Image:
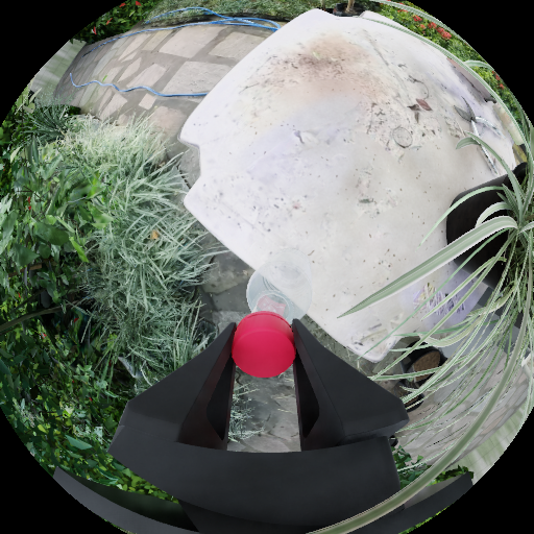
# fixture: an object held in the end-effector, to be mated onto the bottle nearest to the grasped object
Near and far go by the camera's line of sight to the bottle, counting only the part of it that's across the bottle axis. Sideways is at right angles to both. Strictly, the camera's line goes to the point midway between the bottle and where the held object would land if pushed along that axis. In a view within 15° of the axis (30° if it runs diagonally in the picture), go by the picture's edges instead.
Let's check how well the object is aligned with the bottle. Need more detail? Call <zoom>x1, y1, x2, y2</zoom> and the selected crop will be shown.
<zoom>200, 260, 330, 390</zoom>
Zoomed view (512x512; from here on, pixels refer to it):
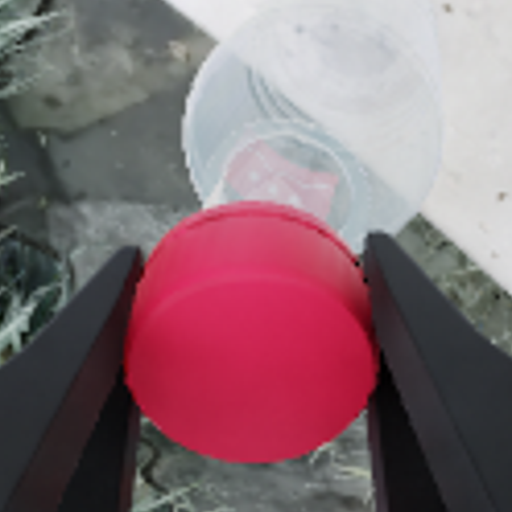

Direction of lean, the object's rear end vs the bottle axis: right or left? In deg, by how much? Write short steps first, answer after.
Leading end at (253,302)
10 mm back along its center line: (251,341)
If it were straight, that would be at (237,339)
The difference has a component of 14.2 px right
At about 7.78 px/mm, that's 14.2 / 7.78 = 1.8 mm
Its rear end leans asin(1.8 / 10) = 10° that way, so its leading end points left
=> 10° right

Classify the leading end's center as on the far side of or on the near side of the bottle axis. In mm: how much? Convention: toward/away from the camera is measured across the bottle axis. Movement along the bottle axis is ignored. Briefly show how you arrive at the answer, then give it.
Leading end at (253,302), bottle at (268,235)
Gap along the axis ≈ 30.4 mm
Pushed straight on, it lands at (289,215)
Its miss has a component of 26.4 px to the near side
Scale that way ≈ 5.08 px/mm
Offset = 26.4 / 5.08 = 5.2 mm
=> 5.2 mm to the near side

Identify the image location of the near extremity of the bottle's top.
(293,175)

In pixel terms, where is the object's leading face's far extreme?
(216,385)

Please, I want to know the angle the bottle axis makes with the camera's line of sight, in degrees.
28

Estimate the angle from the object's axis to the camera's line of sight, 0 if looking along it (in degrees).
31

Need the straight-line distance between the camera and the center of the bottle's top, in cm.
14.5 cm

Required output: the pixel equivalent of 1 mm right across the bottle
5.7
